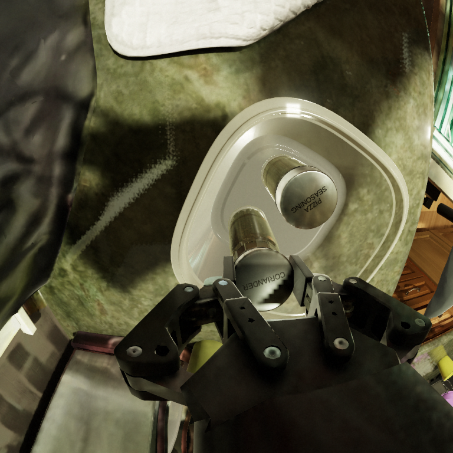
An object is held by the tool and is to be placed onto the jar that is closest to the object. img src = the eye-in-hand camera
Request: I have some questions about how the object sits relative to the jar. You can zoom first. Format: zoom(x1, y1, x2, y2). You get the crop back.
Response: zoom(200, 220, 300, 320)
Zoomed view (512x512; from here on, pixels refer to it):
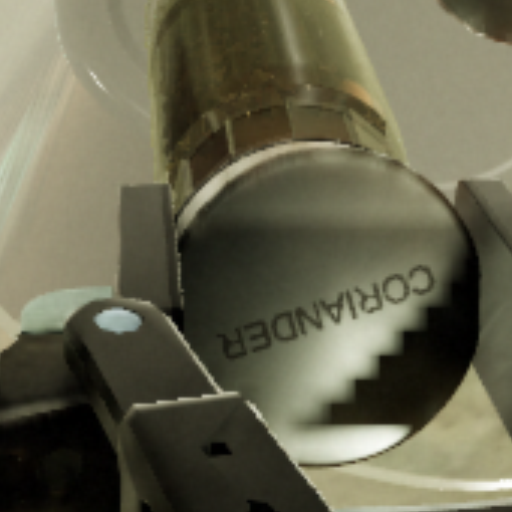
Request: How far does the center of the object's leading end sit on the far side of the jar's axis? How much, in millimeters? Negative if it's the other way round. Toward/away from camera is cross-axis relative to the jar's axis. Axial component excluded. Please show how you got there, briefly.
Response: Leading end at x=308, y=294, jar at x=296, y=239
Gap along the axis ≈ 13.4 mm
Pushed straight on, it lands at x=295, y=239
Its miss has a component of 0.6 px to the far side
Scale that way ≈ 5.29 px/mm
Offset = 0.6 / 5.29 = 0.1 mm
Answer: 0.1
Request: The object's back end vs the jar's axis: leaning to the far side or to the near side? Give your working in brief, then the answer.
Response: Leading end at x=308, y=294
10 mm back along its center line: x=320, y=305
If it were straight, that would be at x=318, y=338
The difference has a component of 25.7 px to the near side
At about 5.59 px/mm, that's 25.7 / 5.59 = 4.6 mm
Its back end leans asin(4.6 / 10) = 27° that way, so its leading end points to the far side
Answer: near side
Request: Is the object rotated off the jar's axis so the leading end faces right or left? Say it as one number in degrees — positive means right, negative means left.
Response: -7
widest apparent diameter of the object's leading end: 313 px
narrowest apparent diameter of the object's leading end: 299 px
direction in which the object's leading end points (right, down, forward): [-0.02, 0.06, 1.00]
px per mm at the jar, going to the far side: 5.3
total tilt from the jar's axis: 29°
